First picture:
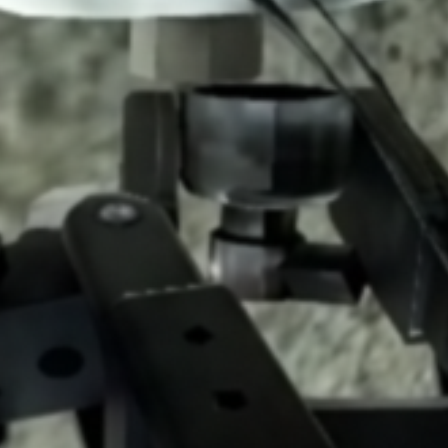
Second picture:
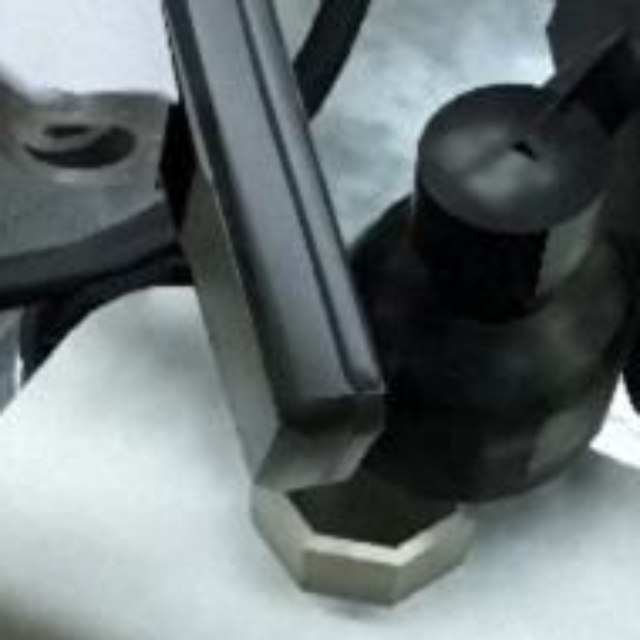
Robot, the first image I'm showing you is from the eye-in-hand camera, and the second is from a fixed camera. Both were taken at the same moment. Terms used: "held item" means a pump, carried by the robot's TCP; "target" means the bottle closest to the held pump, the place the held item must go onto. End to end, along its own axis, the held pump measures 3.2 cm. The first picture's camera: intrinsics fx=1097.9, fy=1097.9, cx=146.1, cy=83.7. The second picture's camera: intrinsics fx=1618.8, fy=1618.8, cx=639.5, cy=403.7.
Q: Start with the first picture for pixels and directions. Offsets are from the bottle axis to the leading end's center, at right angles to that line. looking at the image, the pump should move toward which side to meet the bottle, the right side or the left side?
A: the left side
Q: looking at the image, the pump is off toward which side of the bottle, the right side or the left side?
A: the right side
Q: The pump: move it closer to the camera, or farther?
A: Farther
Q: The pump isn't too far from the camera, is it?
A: No, it isn't.
